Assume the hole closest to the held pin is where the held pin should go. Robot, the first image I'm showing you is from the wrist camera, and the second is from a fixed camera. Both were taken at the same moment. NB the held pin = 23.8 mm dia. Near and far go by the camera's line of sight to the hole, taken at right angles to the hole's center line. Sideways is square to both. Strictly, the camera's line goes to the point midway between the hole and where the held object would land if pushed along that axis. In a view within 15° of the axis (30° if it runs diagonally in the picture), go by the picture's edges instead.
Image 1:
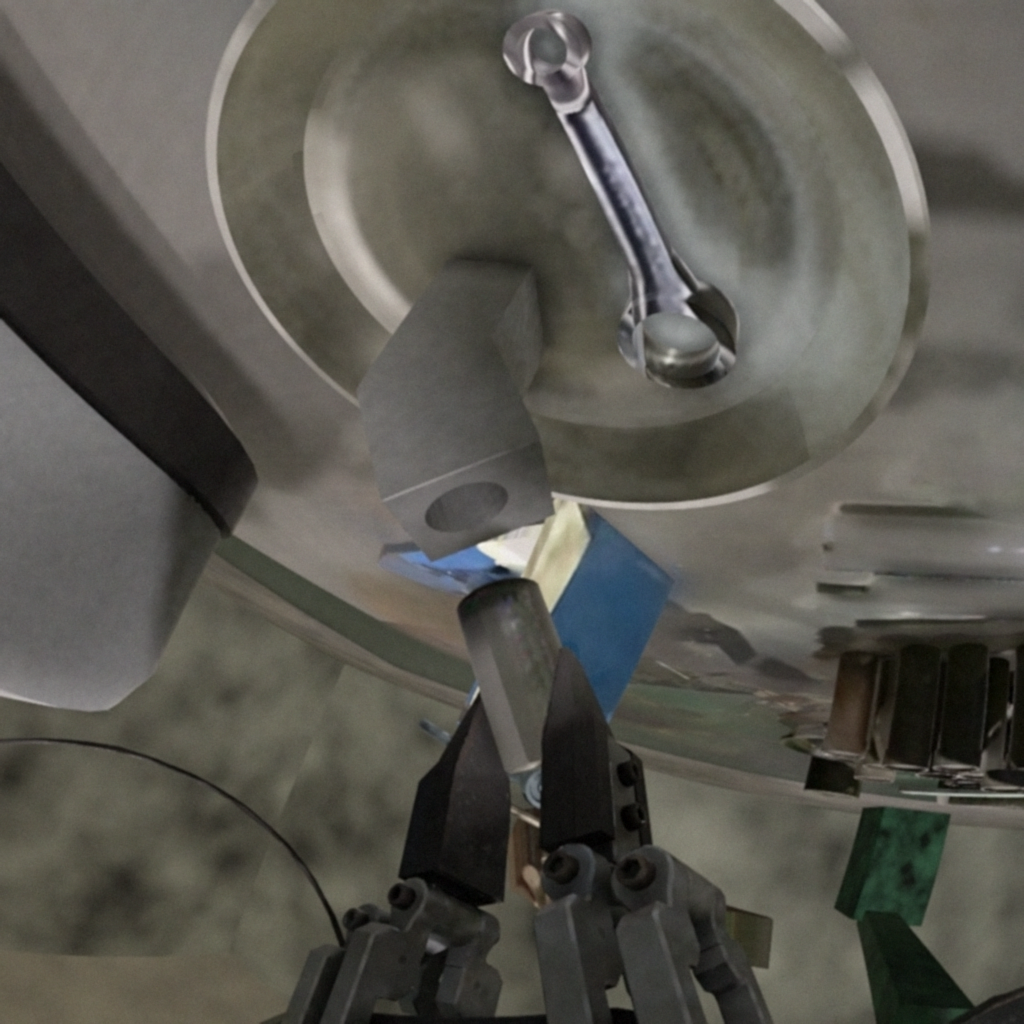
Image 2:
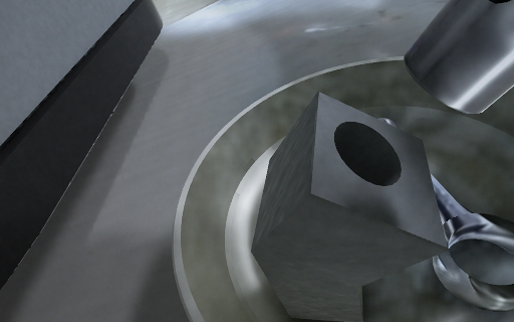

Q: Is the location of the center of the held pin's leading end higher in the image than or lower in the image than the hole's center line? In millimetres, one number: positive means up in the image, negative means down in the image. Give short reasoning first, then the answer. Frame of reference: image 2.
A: Leading end at [440, 83], hole at [368, 151]
Gap along the axis ≈ 30.1 mm
Pushed straight in, it lands at [367, 150]
Its miss has a component of 1.1 px up in the image
Scale that way ≈ 3.08 px/mm
Offset = 1.1 / 3.08 = 0.4 mm
Answer: 0.4

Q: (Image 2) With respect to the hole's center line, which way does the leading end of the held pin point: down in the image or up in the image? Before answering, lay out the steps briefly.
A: Leading end at [440, 83]
10 mm back along its center line: [473, 50]
If it were straight, that would be at [474, 52]
The difference has a component of 2.3 px up in the image
At about 4.36 px/mm, that's 2.3 / 4.36 = 0.5 mm
Its back end leans asin(0.5 / 10) = 3° that way, so its leading end points down in the image
Answer: Down

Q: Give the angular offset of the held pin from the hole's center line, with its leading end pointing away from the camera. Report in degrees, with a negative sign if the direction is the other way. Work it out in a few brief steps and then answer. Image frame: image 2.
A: Leading end at [440, 83]
10 mm back along its center line: [473, 50]
If it were straight, that would be at [474, 52]
The difference has a component of 0.6 px farther from the camera
At about 1.22 px/mm, that's 0.6 / 1.22 = 0.5 mm
Its back end leans asin(0.5 / 10) = 3° that way, so its leading end points closer to the camera
Answer: -3

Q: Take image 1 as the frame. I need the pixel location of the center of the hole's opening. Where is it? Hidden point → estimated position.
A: [467, 508]

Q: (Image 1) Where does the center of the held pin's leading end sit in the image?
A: [497, 597]

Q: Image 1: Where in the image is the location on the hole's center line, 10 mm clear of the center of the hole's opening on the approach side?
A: [476, 536]

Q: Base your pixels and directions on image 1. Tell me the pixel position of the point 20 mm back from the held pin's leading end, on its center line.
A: [519, 663]

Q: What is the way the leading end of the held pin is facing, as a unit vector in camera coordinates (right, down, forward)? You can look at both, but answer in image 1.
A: [-0.30, -0.79, 0.54]

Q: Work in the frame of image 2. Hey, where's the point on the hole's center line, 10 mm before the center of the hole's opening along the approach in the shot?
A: [388, 132]

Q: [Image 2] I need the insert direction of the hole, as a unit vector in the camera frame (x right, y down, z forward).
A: [-0.37, 0.56, 0.75]

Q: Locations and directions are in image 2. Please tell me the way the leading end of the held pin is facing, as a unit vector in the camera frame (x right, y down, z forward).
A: [-0.36, 0.61, 0.70]

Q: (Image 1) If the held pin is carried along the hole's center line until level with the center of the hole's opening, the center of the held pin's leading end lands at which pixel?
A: [466, 508]
